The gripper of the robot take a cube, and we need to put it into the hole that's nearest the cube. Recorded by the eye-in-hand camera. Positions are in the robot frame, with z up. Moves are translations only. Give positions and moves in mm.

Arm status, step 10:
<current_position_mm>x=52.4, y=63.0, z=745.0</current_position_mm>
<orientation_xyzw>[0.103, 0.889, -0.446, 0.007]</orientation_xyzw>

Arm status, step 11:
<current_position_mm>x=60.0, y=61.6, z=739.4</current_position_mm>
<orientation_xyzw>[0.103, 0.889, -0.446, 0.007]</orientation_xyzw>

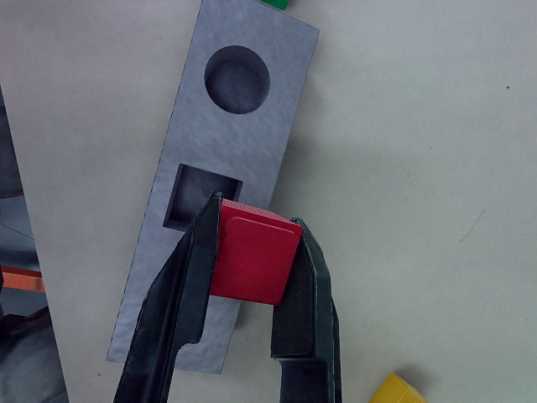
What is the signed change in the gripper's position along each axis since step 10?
x=7.6, y=-1.4, z=-5.6

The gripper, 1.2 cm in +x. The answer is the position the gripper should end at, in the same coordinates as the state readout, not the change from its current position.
x=72.0, y=61.6, z=739.4
